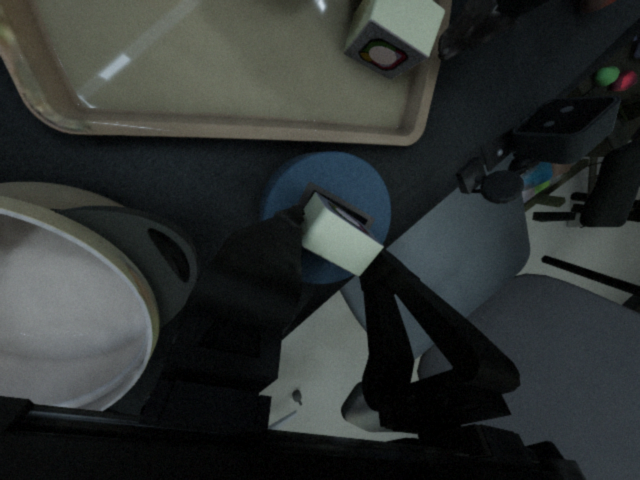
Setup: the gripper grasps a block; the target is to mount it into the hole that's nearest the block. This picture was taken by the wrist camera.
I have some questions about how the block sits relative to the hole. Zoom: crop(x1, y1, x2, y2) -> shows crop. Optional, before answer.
crop(250, 130, 400, 280)
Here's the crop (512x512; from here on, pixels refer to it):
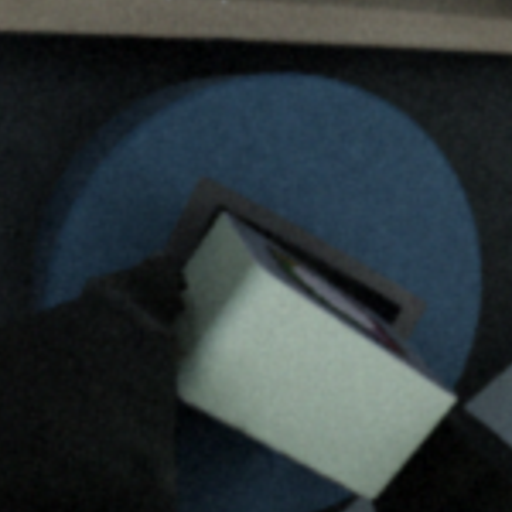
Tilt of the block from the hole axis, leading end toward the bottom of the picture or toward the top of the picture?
Up
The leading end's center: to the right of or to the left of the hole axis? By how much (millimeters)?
Left, 3 mm
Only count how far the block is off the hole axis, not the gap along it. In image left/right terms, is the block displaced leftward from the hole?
Yes
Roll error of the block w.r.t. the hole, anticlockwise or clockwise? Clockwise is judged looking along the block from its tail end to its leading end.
Clockwise
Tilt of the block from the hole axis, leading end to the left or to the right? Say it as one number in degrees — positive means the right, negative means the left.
9
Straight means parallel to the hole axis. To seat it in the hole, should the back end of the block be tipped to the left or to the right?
right
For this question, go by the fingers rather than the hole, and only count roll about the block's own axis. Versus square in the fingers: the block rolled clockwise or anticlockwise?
Clockwise
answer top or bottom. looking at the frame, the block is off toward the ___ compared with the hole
top
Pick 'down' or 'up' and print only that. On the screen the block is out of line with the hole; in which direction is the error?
up
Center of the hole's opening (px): [281, 322]
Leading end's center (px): [272, 314]
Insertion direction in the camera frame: [-0.30, -0.33, 0.89]
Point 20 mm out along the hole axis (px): [324, 355]
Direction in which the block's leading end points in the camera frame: [-0.15, -0.40, 0.90]
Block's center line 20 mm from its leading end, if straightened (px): [315, 347]
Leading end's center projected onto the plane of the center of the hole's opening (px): [265, 308]
